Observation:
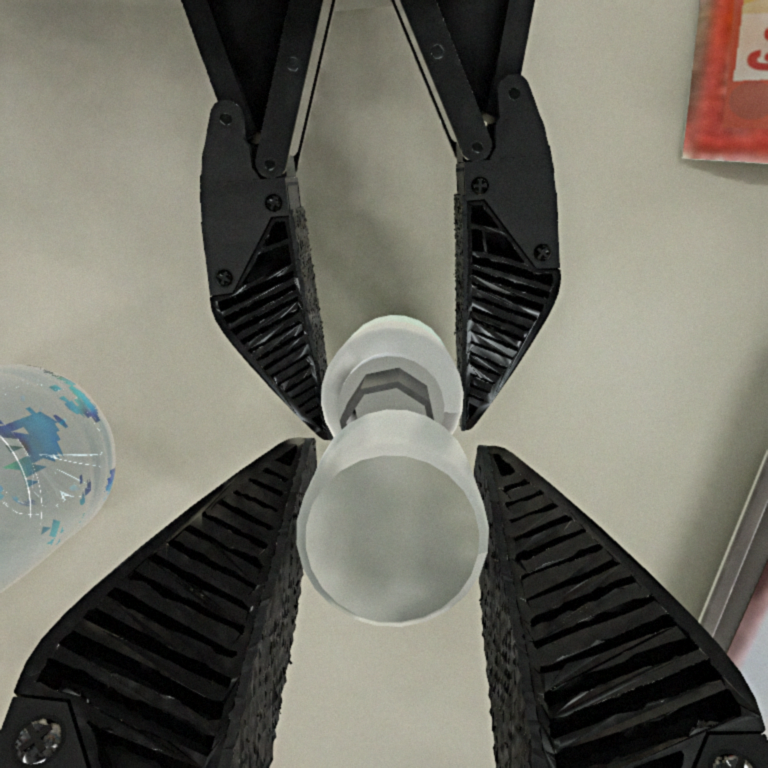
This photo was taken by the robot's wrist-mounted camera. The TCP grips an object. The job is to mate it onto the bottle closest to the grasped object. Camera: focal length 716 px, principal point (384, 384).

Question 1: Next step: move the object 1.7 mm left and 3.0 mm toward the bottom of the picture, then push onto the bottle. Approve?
No. That move goes the wrong way. Shift the object 1.7 mm left and 3.0 mm toward the top of the picture. Then guide it straight on.
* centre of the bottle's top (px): (388, 429)
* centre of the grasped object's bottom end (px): (394, 485)
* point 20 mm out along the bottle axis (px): (386, 451)
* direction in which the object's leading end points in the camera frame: [0.03, -0.14, 0.99]
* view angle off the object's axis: 16°
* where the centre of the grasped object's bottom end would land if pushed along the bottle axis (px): (396, 443)
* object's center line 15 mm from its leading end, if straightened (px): (393, 513)
